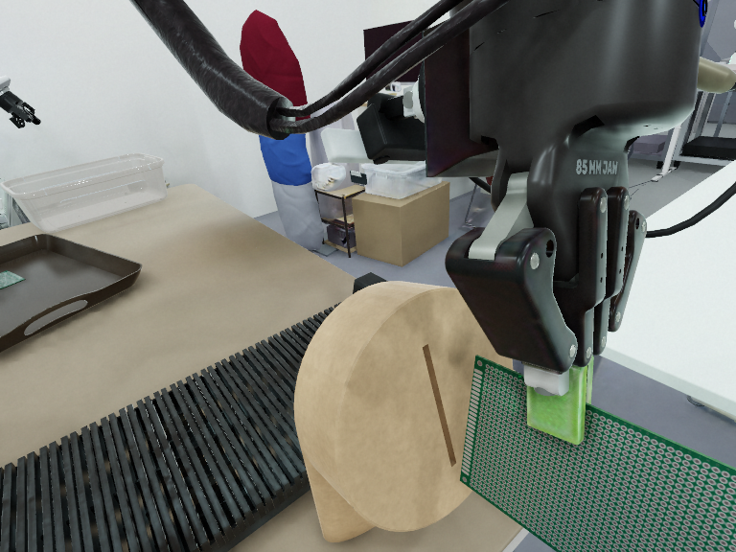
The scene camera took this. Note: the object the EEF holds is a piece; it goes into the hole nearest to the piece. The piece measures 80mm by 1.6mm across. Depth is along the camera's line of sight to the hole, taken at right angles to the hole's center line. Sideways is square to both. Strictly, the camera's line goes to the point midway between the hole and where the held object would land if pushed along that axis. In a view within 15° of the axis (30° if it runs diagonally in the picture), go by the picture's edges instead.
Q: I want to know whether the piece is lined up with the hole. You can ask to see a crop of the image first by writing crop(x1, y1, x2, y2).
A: crop(346, 162, 736, 552)
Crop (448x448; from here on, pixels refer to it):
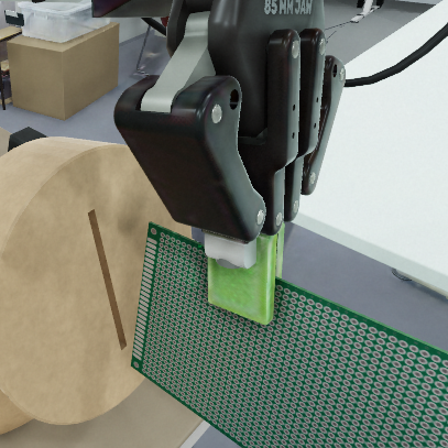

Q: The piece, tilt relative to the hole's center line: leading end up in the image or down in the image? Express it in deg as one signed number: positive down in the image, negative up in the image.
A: -5

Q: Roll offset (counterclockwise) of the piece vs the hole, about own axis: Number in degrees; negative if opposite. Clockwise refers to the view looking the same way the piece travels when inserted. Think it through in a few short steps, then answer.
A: Across its leading end, its midline runs from (131, 365) to (149, 221)
Matched to the hole, that would run from (141, 355) to (138, 229)
So it's rolled about 13° clockwise
So: -13

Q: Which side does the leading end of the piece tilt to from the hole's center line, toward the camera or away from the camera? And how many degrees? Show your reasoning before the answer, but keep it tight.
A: If it were straight, the piece would be seen about 54° from end-on
It's seen about 65° from end-on
Its rear end leans 65 - 54 = 11° away from the camera, so its leading end points toward the camera
So: toward, 11 degrees
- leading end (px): (140, 297)
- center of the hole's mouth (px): (108, 282)
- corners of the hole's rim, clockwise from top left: (87, 212), (94, 208), (127, 345), (121, 350)
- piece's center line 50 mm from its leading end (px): (245, 359)
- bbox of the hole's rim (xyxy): [87, 208, 127, 350]
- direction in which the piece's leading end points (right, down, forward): [-0.66, -0.23, 0.71]
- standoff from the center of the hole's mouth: 19.7 mm
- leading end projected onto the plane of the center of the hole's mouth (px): (110, 282)
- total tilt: 12 degrees
